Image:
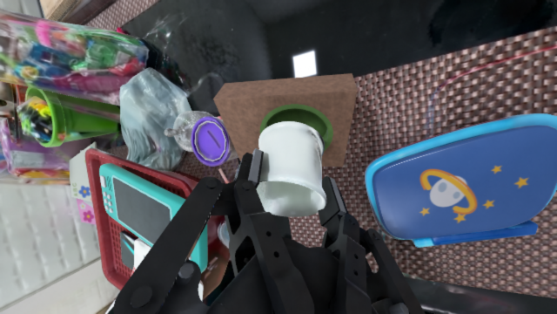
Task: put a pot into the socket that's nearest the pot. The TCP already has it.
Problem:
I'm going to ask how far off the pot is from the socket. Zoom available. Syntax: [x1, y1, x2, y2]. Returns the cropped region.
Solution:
[240, 80, 410, 250]
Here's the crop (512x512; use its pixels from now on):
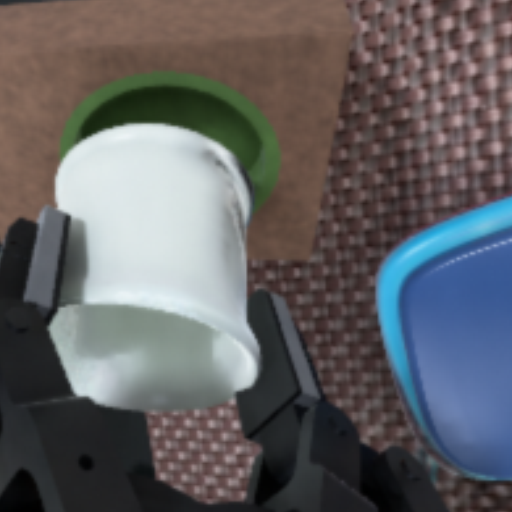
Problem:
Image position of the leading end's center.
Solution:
(153, 195)
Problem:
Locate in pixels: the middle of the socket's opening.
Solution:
(166, 168)
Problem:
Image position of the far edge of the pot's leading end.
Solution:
(147, 252)
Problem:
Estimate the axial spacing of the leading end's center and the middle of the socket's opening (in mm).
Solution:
15.1
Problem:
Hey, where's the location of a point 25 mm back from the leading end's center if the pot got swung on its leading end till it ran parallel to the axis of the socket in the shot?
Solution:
(145, 252)
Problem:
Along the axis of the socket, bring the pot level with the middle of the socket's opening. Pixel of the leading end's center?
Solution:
(157, 166)
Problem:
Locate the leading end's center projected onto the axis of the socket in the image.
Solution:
(163, 197)
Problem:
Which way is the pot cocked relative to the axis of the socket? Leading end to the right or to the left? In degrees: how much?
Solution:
0.0°
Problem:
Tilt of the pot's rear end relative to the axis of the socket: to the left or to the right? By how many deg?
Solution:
0.0°
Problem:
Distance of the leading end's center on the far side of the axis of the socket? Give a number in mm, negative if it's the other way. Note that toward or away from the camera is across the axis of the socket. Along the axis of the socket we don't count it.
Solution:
-0.5
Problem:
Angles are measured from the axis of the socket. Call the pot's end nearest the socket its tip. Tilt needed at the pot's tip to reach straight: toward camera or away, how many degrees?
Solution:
Away, 4.0°
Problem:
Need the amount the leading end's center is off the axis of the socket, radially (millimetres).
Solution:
3.3
